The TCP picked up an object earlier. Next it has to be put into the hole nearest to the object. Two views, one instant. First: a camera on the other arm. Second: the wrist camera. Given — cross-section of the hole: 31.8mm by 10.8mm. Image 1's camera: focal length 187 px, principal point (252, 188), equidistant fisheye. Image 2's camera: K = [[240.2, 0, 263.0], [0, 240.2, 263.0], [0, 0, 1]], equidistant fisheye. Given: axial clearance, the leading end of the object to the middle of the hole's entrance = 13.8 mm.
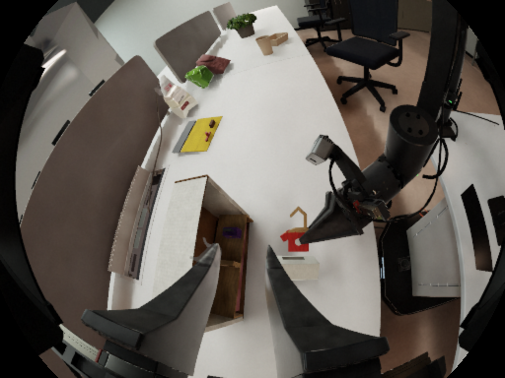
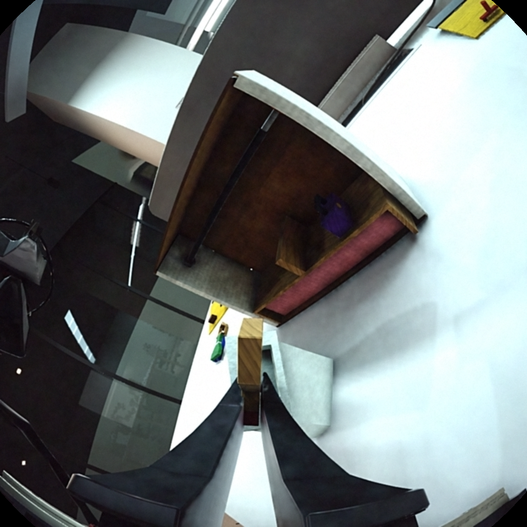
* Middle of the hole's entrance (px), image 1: (293, 258)
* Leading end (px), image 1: (298, 251)
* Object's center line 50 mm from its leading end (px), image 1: (298, 215)
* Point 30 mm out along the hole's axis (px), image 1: (295, 238)
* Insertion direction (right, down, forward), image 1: [-0.04, 1.00, 0.00]
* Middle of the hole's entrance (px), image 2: (266, 371)
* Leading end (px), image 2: (253, 378)
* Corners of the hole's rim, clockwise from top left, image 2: (253, 346), (271, 344), (280, 396), (261, 399)
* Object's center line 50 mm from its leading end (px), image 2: (251, 350)
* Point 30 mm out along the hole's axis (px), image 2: (268, 362)
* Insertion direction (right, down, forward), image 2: [-0.02, 0.55, 0.84]
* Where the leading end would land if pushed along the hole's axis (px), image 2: (254, 380)
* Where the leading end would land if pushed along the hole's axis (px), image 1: (297, 260)
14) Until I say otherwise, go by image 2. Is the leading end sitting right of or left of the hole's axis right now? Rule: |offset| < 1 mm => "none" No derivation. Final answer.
Left
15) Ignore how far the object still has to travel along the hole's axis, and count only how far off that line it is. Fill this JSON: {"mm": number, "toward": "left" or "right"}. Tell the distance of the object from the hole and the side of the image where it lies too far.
{"mm": 7.0, "toward": "left"}
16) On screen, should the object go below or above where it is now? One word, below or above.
above
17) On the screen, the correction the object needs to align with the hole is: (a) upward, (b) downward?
(a) upward
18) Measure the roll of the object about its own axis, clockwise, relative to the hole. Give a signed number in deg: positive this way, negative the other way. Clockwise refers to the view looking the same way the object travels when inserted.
11.6
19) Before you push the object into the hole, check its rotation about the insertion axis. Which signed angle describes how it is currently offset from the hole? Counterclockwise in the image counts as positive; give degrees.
-11.6°
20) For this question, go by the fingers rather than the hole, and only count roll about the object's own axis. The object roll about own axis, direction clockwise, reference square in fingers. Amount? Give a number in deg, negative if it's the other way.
1.4
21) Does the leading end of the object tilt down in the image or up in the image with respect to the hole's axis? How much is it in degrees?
Down, 4.7°
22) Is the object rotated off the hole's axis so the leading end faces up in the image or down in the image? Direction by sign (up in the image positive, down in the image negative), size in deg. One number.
-4.7
